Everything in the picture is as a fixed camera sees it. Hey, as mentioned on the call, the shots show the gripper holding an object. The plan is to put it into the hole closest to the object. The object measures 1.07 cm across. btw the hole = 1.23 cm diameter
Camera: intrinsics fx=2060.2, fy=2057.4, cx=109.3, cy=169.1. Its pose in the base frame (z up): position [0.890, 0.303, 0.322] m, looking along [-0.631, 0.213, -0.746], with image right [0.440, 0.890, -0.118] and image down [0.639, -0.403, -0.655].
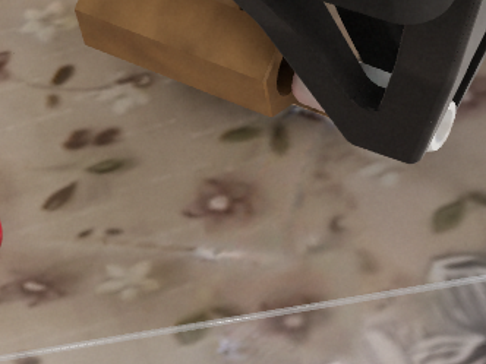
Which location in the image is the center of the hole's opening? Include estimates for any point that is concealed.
(294, 64)

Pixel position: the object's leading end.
(304, 72)

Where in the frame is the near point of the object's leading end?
(294, 68)

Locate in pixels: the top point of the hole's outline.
(306, 32)

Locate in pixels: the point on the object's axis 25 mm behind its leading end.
(427, 120)

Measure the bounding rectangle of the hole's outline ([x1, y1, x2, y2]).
[276, 32, 311, 96]

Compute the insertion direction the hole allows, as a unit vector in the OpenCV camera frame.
[-0.83, -0.35, 0.44]

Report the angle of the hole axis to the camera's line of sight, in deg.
67.7°

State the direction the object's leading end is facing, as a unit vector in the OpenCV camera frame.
[-0.83, -0.36, 0.44]

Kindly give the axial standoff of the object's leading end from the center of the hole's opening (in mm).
1.7 mm

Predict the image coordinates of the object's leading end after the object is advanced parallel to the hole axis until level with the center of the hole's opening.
(296, 69)

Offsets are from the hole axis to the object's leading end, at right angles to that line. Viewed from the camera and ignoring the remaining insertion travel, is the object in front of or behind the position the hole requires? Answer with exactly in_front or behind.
behind

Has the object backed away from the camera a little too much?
Yes

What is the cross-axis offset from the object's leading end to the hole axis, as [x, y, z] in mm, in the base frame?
[0.3, -0.5, 2.0]

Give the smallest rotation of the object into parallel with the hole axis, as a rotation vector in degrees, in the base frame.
[0, 0, 0]

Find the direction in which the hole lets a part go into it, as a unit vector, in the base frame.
[-0.86, -0.50, 0.00]
